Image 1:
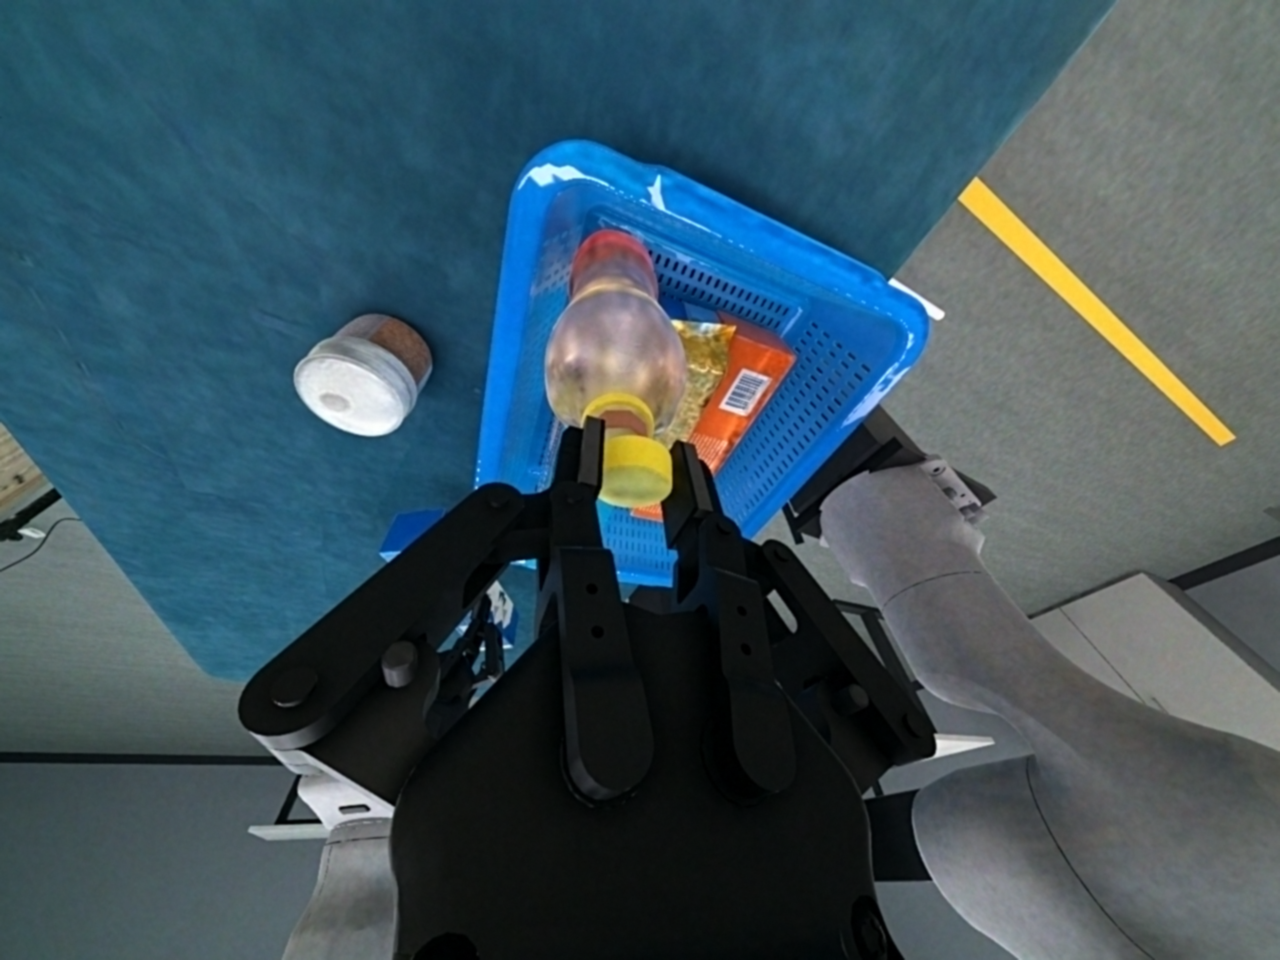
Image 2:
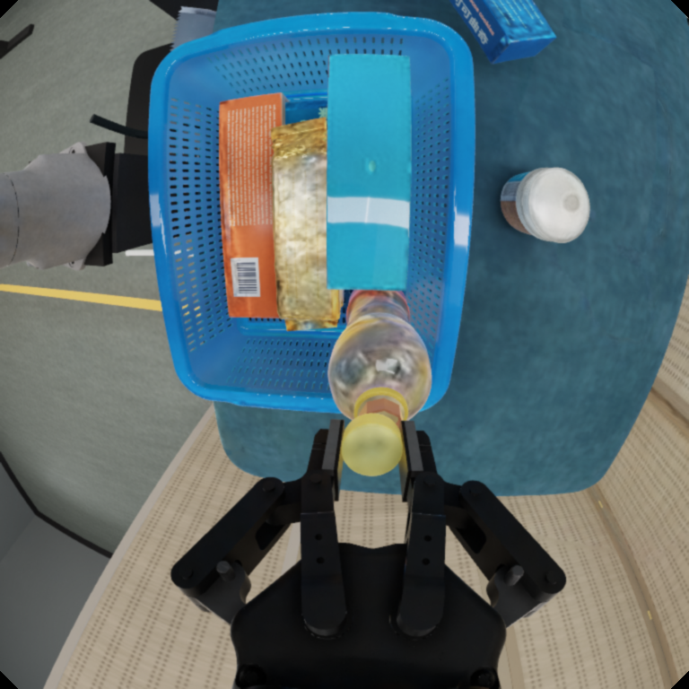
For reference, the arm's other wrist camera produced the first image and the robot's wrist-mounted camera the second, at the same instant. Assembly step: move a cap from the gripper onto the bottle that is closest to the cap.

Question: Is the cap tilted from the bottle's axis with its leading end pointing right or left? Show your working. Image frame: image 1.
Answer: Leading end at [632, 458]
10 mm back along its center line: [631, 480]
If it were straight, that would be at [633, 476]
The difference has a component of 2.3 px left
At about 2.77 px/mm, that's 2.3 / 2.77 = 0.8 mm
Its back end leans asin(0.8 / 10) = 5° that way, so its leading end points right
Answer: Right
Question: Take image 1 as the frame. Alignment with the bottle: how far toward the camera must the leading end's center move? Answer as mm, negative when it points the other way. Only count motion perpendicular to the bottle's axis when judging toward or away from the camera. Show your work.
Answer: Image 1: leading end at [632, 458], bottle at [618, 448]
Image 2: leading end at [372, 438], bottle at [381, 427]
Let g be the gap along the axis, d the offset away from image 1's camera, and s the offset to the right in image 1
s ≈ 5.1 mm
In image 1 it looks 3.8 mm out along the axis: 0.64 g + 0.77 d - 0.02 s = 3.8
In image 2 it looks 5.7 mm out along the axis: 0.62 g - 0.75 d + 0.22 s = 5.7
Solving: g = 6.7 mm, d = -0.5 mm
Answer: -0.5
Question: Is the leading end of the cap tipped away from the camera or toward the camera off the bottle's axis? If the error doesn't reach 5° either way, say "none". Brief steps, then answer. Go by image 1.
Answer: If it were straight, the cap would be seen about 41° from end-on
It's seen about 54° from end-on
Its back end leans 54 - 41 = 13° away from the camera, so its leading end points toward the camera
Answer: Toward
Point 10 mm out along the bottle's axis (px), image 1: [618, 465]
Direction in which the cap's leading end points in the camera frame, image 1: [0.02, -0.84, 0.54]
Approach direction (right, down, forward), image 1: [-0.06, -0.70, 0.71]
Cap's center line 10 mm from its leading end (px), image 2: [372, 447]
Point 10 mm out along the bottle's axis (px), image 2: [381, 439]
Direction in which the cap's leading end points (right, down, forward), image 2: [0.08, -0.18, 0.98]
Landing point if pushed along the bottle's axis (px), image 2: [372, 430]
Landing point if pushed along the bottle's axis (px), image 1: [631, 447]
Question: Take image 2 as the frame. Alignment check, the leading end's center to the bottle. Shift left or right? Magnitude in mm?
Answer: Right, 4.7 mm
